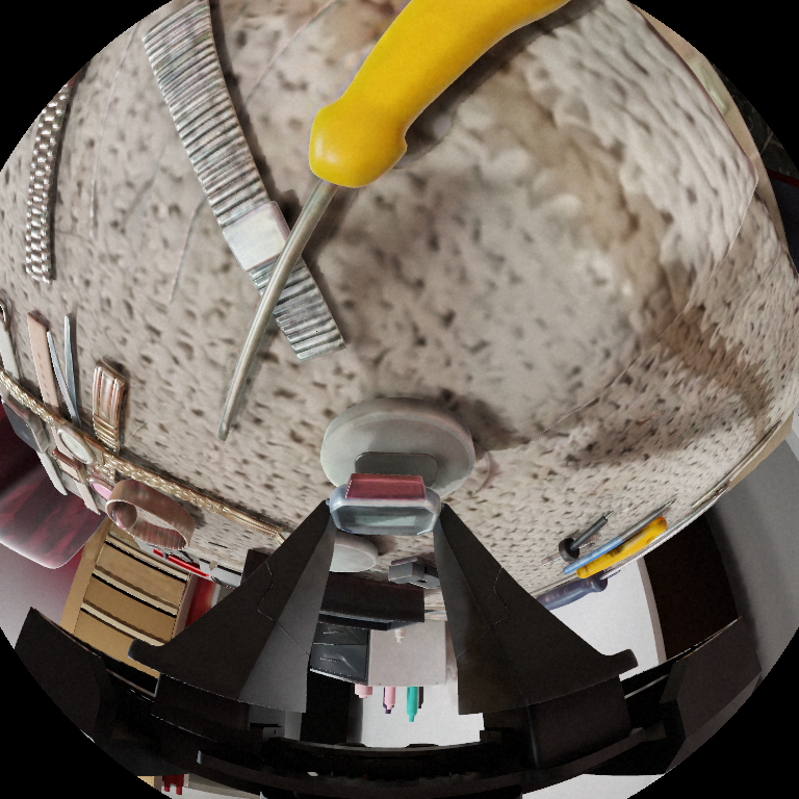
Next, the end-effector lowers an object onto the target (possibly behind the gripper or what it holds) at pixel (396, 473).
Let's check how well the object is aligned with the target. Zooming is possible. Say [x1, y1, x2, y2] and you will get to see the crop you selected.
[270, 400, 460, 590]
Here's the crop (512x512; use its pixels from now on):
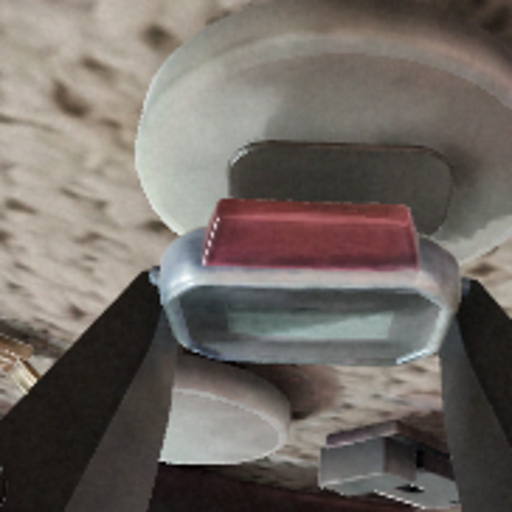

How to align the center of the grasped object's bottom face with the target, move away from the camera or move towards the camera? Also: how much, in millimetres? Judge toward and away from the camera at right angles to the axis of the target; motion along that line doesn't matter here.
0.7 mm away

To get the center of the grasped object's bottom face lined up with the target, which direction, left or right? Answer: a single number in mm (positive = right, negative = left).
3.5

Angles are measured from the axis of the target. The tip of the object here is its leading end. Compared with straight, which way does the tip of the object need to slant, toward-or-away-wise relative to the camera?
Away from the camera

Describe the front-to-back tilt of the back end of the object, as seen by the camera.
Leaning away from the camera

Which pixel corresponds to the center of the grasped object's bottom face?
(310, 275)

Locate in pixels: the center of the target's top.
(339, 200)

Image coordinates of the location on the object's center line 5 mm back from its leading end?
(309, 311)

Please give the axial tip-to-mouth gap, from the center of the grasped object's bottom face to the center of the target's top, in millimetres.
12.3

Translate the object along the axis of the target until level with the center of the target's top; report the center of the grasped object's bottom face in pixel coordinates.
(313, 196)

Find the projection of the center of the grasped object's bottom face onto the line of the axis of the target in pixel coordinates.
(338, 278)
